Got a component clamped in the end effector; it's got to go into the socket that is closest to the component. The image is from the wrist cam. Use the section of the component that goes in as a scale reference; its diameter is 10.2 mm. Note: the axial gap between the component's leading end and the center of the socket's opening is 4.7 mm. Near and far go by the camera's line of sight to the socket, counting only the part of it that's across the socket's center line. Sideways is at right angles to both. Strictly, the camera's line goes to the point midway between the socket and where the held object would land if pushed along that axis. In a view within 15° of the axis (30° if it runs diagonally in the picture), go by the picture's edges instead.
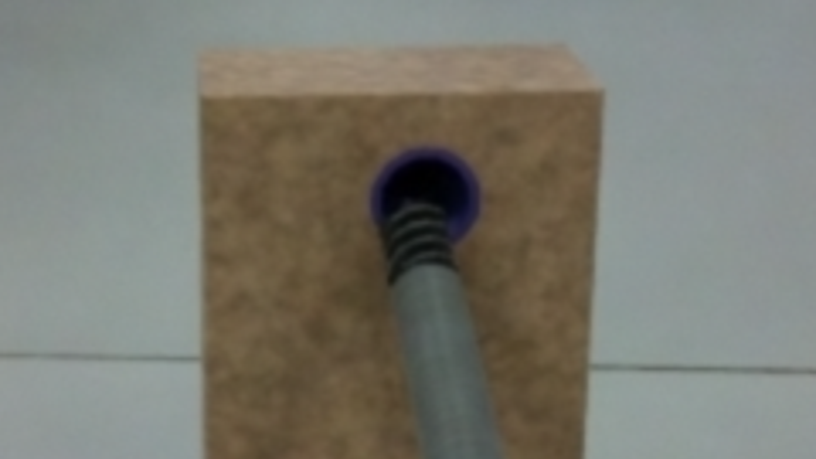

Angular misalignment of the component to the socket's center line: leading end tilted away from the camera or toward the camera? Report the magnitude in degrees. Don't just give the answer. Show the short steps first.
If it were straight, the component would be seen about 18° from end-on
It's seen about 40° from end-on
Its rear end leans 40 - 18 = 22° away from the camera, so its leading end points toward the camera
=> 22° toward
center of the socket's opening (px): [425, 200]
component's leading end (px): [410, 215]
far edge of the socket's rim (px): [442, 240]
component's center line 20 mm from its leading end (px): [430, 305]
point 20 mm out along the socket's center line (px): [443, 240]
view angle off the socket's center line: 18°
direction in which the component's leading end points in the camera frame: [-0.05, -0.66, 0.75]
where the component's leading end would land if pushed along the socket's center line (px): [407, 206]
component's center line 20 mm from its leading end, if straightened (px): [427, 257]
